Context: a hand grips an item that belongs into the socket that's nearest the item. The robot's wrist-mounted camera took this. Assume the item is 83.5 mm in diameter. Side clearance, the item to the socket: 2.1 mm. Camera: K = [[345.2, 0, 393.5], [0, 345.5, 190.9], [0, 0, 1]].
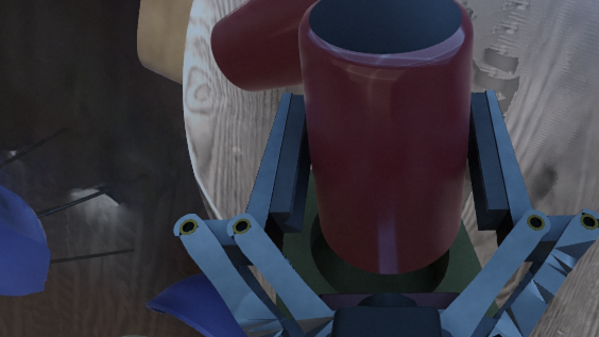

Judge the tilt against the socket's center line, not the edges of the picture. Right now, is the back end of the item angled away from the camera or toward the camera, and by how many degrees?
Toward the camera, 6 degrees

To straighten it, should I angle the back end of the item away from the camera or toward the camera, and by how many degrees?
Away from the camera, 6 degrees

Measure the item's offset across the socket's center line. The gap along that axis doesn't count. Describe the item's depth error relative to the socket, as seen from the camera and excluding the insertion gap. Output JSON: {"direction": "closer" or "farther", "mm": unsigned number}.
{"direction": "farther", "mm": 7.8}

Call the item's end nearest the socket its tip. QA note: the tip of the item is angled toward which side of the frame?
Right
